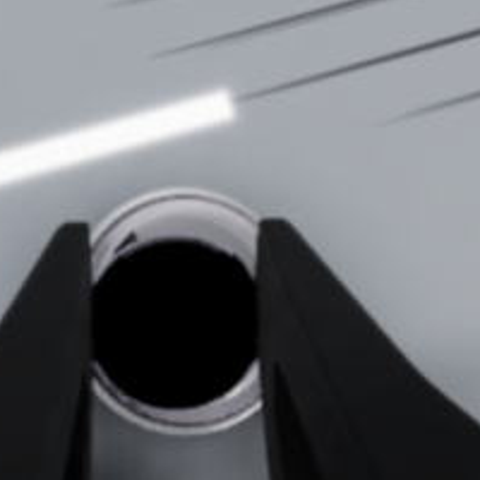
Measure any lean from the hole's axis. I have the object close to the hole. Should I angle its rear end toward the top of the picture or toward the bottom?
Top
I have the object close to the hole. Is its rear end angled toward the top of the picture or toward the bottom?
Bottom
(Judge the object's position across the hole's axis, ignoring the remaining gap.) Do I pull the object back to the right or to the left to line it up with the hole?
right
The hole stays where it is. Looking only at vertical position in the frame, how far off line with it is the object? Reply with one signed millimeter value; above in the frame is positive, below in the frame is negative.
-0.7 mm
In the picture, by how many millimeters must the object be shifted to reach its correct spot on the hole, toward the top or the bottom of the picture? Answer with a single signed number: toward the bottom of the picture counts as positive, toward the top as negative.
-0.7 mm
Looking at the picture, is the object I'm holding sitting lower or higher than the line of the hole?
lower
